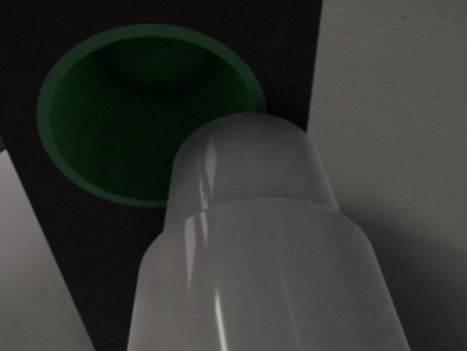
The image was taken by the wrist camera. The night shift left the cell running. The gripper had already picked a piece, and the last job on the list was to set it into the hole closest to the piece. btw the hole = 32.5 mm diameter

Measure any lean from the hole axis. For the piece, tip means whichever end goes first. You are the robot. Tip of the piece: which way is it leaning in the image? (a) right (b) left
a

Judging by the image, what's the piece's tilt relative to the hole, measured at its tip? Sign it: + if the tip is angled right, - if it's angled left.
5.0°

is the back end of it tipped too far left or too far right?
left

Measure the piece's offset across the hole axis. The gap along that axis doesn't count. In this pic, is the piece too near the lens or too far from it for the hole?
Too far

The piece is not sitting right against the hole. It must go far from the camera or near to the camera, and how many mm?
Near to the camera, by 9.0 mm.

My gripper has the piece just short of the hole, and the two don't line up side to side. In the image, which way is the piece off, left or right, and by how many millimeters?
Right, 13.9 mm

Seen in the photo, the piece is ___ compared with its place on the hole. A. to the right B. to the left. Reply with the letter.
A

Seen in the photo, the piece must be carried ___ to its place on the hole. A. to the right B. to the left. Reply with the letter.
B
